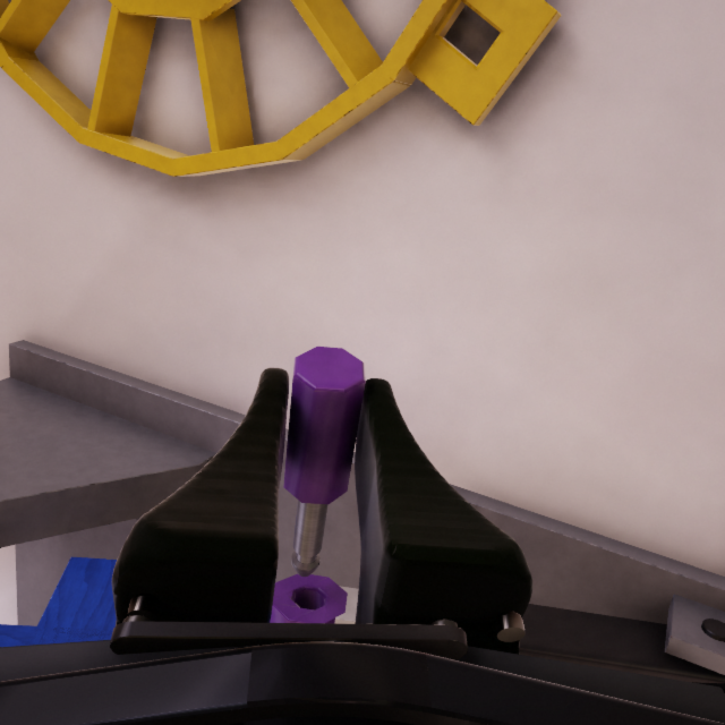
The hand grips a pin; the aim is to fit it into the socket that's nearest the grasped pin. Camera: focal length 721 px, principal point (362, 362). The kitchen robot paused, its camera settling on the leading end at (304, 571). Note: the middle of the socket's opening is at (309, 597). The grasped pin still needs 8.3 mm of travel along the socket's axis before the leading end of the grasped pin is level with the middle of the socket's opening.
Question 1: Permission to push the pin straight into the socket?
Not yet. Tilt the pin's back end 19 degrees away from the viewer, pivoting on its leading end. Shift the pin 2.5 mm to the right and 0.7 mm toward the viewer. Then push it straight in.
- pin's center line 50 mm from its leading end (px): (319, 447)
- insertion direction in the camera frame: [-0.12, 0.94, 0.31]
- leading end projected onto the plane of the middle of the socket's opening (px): (301, 595)
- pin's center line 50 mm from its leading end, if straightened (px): (322, 410)
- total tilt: 19 degrees
